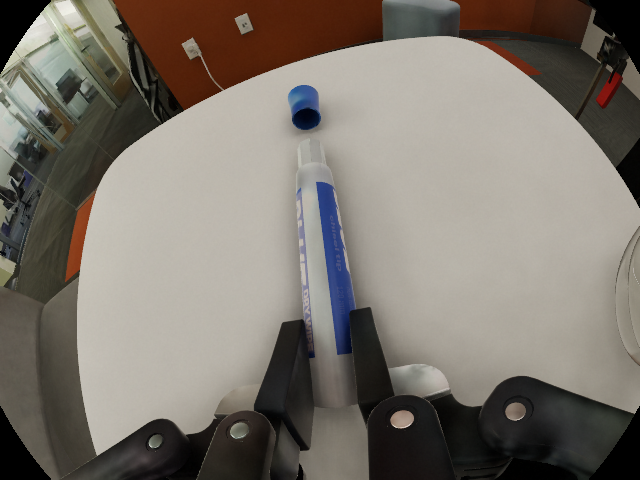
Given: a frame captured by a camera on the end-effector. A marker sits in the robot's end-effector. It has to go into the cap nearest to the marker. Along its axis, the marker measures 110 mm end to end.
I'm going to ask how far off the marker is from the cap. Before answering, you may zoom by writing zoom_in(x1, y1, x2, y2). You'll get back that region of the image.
zoom_in(240, 90, 380, 230)
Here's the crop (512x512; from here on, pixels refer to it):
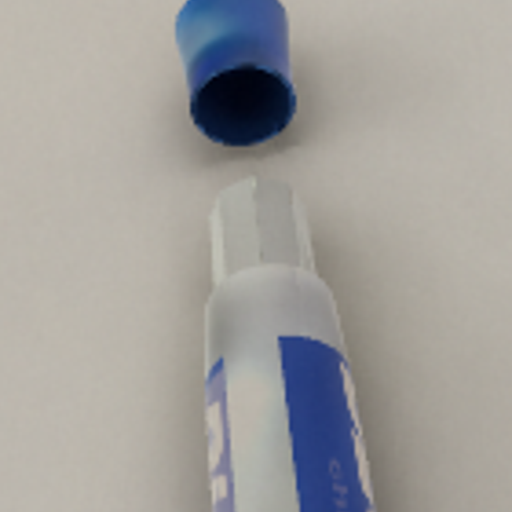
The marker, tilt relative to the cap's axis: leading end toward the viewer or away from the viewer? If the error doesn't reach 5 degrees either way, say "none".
none
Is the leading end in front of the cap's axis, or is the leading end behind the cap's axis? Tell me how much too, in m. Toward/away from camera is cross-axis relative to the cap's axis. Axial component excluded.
0.004 m behind
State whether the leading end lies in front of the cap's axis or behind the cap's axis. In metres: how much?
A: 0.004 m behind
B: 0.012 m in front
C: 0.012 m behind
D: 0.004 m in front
A
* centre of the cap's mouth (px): x=243, y=106
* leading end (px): x=257, y=212
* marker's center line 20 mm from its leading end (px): x=269, y=316
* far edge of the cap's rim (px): x=248, y=142
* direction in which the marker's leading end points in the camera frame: [-0.10, -0.88, 0.47]
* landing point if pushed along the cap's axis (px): x=244, y=126
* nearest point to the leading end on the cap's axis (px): x=255, y=190
